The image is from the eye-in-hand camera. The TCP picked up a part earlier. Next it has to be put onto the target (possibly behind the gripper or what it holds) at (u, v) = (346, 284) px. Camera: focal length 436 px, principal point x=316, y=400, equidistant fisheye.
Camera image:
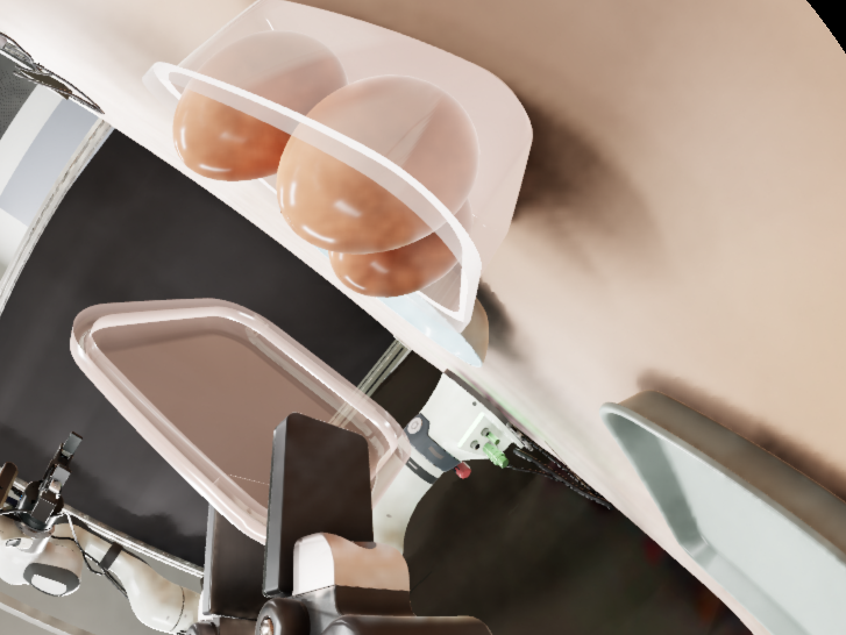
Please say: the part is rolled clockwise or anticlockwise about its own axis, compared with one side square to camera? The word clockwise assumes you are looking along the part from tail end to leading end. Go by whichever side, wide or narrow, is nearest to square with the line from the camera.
Anticlockwise
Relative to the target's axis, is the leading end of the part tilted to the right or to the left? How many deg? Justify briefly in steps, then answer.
Leading end at x=262, y=383
10 mm back along its center line: x=249, y=407
If it were straight, that would be at x=244, y=407
The difference has a component of 3.5 px to the right
At about 3.01 px/mm, that's 3.5 / 3.01 = 1.2 mm
Its tail end leans asin(1.2 / 10) = 7° that way, so its leading end points to the left
So: Left, 7°
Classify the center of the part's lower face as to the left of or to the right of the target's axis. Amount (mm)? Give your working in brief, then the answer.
Leading end at x=262, y=383, target at x=346, y=284
Gap along the axis ≈ 41.5 mm
Pushed straight on, it lands at x=342, y=281
Its miss has a component of 5.8 px to the left
Scale that way ≈ 3.2 px/mm
Offset = 5.8 / 3.2 = 1.8 mm
So: Left, 1.8 mm
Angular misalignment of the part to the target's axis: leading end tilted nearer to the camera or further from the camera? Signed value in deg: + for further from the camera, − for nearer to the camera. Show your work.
If it were straight, the part would be seen about 103° from end-on
It's seen about 116° from end-on
Its tail end leans 116 - 103 = 13° further from the camera, so its leading end points nearer to the camera
So: -13
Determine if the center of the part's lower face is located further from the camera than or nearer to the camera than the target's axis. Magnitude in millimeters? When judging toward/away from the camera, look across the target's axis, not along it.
Hard to tell from this view: somewhere between 15.0 mm nearer and 8.0 mm further. I'd look again from closer, or from another side.
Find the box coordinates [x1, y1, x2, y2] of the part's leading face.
[45, 297, 422, 578]
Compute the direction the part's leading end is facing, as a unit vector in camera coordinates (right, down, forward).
[0.50, -0.76, -0.41]
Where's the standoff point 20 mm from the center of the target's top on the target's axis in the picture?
x=307, y=334
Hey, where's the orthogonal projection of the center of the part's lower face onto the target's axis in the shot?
x=266, y=387
